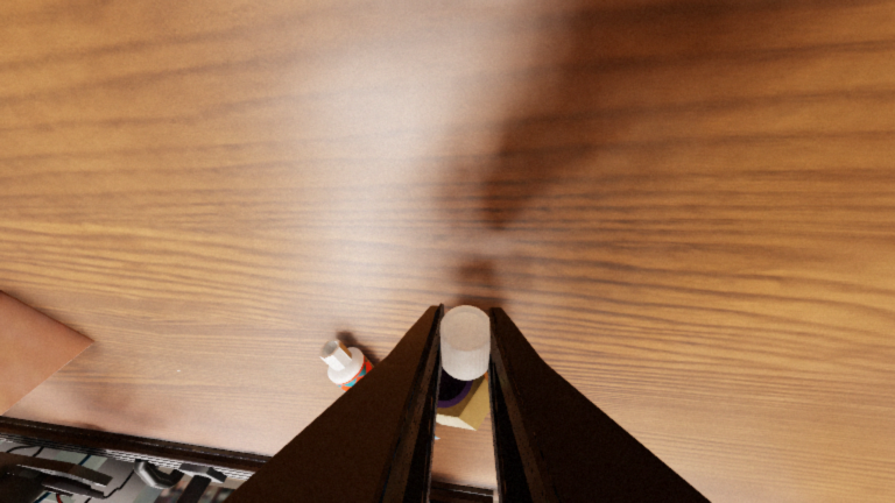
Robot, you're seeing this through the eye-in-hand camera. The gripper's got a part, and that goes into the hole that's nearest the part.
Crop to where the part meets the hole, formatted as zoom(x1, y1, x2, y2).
zoom(390, 280, 570, 460)
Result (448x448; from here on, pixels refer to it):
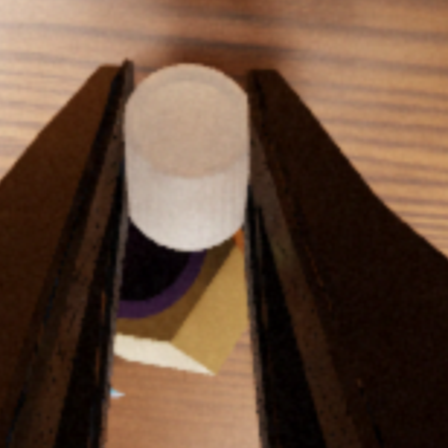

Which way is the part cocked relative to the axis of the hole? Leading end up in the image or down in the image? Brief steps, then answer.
Leading end at (187,184)
10 mm back along its center line: (188,148)
If it were straight, that would be at (166,156)
The difference has a component of 7.2 px up in the image
At about 7.68 px/mm, that's 7.2 / 7.68 = 0.9 mm
Its rear end leans asin(0.9 / 10) = 5° that way, so its leading end points down in the image
Answer: down

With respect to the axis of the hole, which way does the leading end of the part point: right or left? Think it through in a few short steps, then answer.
Leading end at (187,184)
10 mm back along its center line: (188,148)
If it were straight, that would be at (166,156)
The difference has a component of 21.0 px right
At about 7.75 px/mm, that's 21.0 / 7.75 = 2.7 mm
Its rear end leans asin(2.7 / 10) = 16° that way, so its leading end points left
Answer: left

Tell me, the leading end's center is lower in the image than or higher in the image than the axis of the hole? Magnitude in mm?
higher, 1.2 mm

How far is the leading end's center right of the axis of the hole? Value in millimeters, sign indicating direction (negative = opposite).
+12.2

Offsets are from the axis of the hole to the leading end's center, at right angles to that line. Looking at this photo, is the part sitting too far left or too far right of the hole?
It's sitting too far right.

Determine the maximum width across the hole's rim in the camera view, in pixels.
128 px

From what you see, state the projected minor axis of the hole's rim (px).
111 px

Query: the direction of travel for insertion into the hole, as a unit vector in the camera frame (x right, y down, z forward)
[0.30, 0.63, 0.72]

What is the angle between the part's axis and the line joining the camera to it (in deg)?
26 degrees

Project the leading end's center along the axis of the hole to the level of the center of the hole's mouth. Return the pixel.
(212,219)
